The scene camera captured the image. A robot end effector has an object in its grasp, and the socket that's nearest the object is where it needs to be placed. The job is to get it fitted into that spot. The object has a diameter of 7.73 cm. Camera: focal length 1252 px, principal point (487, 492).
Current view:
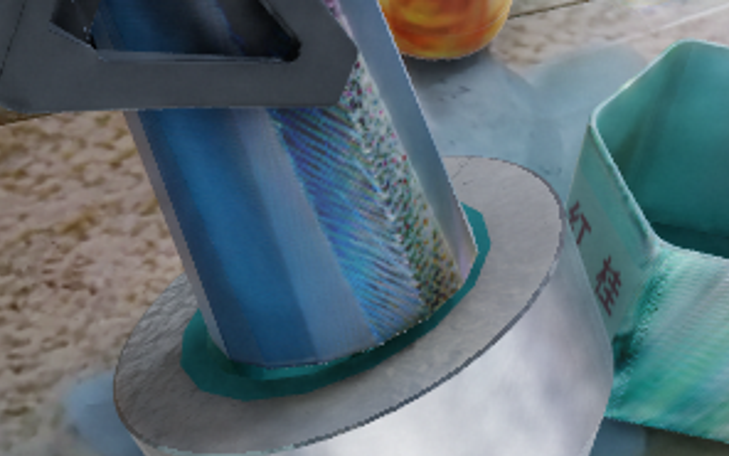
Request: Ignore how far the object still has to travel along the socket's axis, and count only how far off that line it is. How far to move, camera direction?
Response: 10 mm away from the camera.

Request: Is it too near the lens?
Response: Yes

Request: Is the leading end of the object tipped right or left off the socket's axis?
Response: Left

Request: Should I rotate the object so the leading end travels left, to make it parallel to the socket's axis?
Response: No

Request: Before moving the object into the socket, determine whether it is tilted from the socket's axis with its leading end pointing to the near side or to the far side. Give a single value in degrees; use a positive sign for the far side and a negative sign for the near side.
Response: -1
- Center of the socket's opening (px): (332, 289)
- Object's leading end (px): (344, 286)
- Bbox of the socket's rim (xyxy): [206, 209, 460, 380]
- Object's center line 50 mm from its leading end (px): (276, 121)
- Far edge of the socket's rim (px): (305, 235)
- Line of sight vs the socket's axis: 63 degrees
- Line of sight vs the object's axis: 63 degrees
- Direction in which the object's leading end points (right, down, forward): [0.27, 0.74, 0.61]
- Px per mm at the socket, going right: 3.5
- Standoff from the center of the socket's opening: 4 mm
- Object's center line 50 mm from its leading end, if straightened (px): (265, 127)
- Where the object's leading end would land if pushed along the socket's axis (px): (350, 299)
